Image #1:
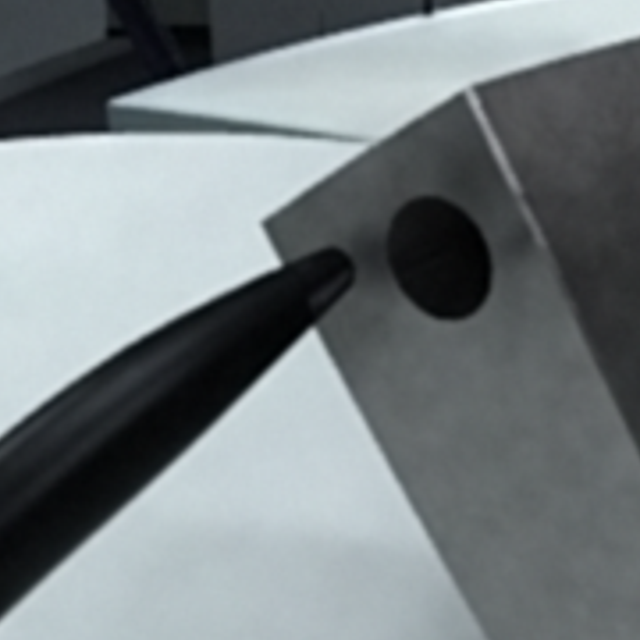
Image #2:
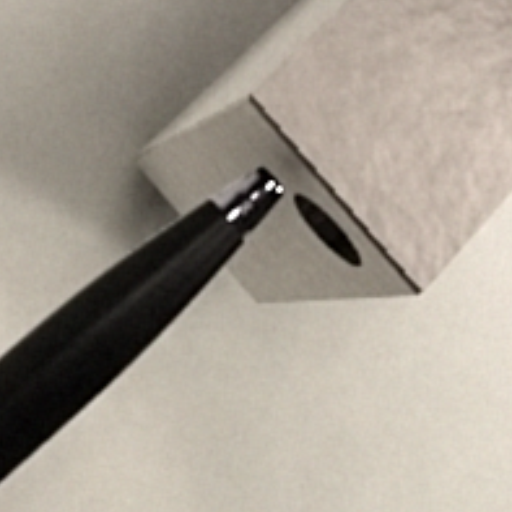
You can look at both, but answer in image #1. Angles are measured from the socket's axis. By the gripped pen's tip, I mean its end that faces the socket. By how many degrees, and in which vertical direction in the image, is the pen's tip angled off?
5.2° up

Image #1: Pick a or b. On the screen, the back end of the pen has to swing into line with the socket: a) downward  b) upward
b

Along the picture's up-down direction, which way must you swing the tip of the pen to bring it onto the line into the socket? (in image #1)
Downward

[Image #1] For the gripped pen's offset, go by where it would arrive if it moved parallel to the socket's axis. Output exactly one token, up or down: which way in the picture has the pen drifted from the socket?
up

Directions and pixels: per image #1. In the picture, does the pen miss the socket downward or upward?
It misses upward in the picture.

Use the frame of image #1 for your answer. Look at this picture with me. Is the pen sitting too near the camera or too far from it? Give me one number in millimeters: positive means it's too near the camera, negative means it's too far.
-8 mm

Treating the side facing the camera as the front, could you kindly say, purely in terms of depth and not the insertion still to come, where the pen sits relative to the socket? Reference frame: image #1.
Behind it

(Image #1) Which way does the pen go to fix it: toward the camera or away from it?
Toward the camera, 8 mm.

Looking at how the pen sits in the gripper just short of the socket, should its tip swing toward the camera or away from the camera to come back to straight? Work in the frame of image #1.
Its tip should swing 3.4° away from the camera.
